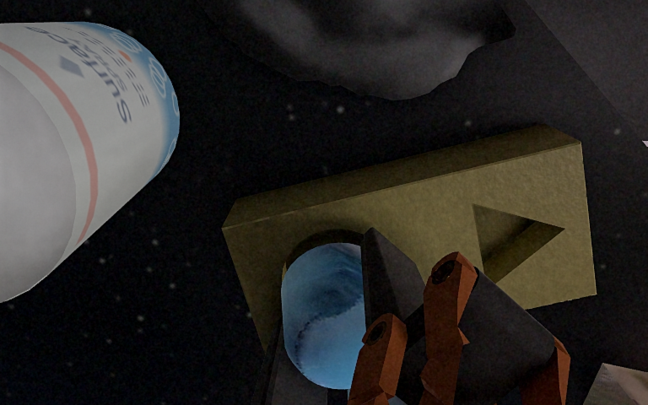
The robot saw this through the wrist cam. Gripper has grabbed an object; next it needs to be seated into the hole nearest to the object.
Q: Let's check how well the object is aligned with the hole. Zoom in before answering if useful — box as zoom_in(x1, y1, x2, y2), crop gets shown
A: zoom_in(240, 190, 440, 390)
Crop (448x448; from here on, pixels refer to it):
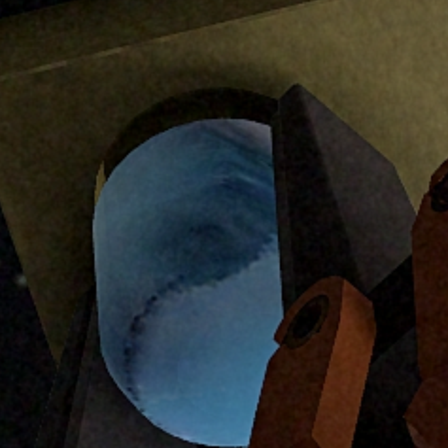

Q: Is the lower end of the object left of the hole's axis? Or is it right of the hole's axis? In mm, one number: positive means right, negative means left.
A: -0.6

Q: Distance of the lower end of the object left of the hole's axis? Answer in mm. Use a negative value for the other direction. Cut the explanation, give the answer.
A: 0.6

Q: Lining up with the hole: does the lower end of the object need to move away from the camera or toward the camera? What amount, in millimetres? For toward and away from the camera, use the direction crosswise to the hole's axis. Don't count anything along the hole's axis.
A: 0.1 mm away

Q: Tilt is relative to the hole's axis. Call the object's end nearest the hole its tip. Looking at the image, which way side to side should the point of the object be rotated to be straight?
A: Right

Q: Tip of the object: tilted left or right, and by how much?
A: Left by 6°

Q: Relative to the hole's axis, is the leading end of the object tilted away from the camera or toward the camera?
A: Toward

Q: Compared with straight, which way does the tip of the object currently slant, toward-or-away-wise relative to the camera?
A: Toward the camera
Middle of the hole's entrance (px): (218, 202)
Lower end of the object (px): (215, 224)
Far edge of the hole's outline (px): (222, 310)
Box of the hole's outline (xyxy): [95, 88, 343, 309]
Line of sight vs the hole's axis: 28°
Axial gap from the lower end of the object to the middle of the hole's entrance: 7.6 mm
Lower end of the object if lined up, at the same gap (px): (219, 225)
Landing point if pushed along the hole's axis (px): (215, 202)
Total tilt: 9°
